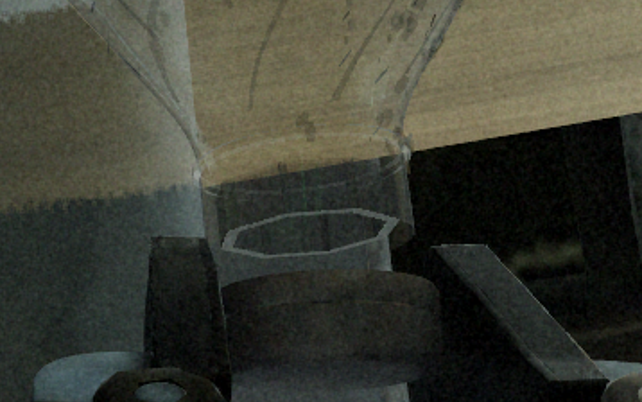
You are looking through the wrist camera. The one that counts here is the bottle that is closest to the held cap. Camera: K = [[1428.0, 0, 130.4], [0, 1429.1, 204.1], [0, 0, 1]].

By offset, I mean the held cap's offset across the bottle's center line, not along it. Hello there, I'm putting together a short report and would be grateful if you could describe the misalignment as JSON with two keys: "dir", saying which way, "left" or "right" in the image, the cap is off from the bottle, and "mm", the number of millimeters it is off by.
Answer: {"dir": "right", "mm": 0.8}

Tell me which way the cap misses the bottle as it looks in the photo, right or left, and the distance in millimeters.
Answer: Right, 0.8 millimeters

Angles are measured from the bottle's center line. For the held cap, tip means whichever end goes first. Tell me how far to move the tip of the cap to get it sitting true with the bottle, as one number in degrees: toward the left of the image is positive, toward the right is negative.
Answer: 4°

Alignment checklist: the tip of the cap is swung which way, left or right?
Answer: right

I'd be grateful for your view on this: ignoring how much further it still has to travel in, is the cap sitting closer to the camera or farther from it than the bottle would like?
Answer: farther
